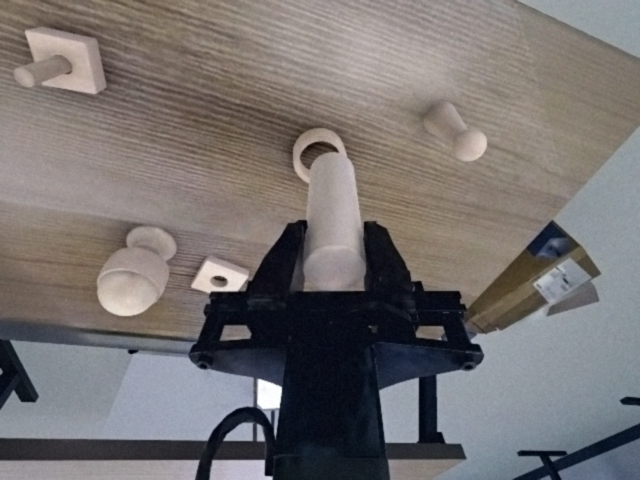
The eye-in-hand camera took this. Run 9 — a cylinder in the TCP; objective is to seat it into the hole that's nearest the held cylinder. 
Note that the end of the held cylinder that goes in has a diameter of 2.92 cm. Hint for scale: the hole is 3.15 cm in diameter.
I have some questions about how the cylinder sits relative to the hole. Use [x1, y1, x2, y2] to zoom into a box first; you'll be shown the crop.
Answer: [190, 60, 450, 320]
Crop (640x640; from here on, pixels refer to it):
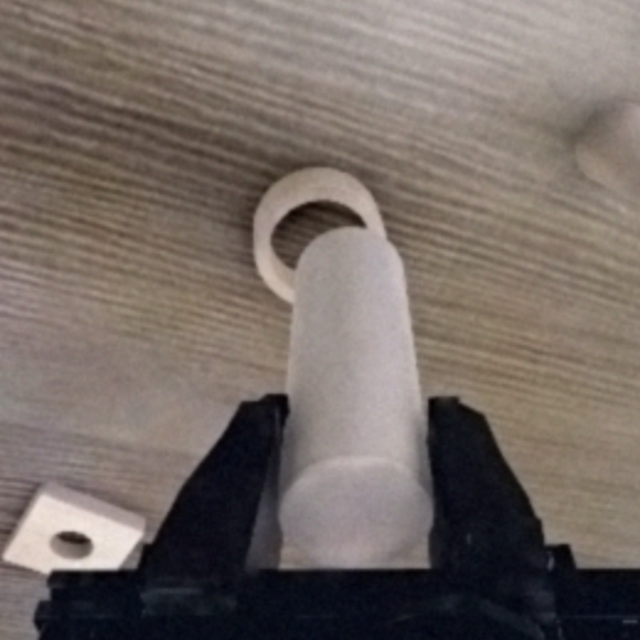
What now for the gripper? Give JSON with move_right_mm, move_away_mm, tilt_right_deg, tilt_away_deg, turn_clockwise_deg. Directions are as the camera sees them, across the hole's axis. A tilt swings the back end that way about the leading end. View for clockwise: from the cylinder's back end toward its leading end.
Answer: {"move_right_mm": -6.6, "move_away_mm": 5.6, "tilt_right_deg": 6, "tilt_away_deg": 0, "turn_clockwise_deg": 0}
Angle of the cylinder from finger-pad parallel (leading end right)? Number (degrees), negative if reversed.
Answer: -1
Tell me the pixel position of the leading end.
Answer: (349, 276)
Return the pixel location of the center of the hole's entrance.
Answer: (320, 250)
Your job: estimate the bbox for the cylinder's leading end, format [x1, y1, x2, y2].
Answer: [296, 226, 403, 322]
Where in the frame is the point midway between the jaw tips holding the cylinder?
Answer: (354, 447)
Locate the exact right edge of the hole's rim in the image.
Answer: (371, 239)
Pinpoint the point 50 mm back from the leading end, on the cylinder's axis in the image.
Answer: (352, 387)
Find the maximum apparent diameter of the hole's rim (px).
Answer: 104 px
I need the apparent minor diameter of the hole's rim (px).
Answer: 95 px
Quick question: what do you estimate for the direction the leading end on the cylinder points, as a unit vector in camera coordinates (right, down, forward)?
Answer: [0.02, -0.66, 0.76]
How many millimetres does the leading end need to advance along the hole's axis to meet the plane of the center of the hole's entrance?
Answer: 30 mm
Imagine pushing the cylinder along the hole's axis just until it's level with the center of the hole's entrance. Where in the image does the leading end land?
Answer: (338, 229)
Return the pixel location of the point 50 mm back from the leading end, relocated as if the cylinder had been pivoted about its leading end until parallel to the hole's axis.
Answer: (374, 384)
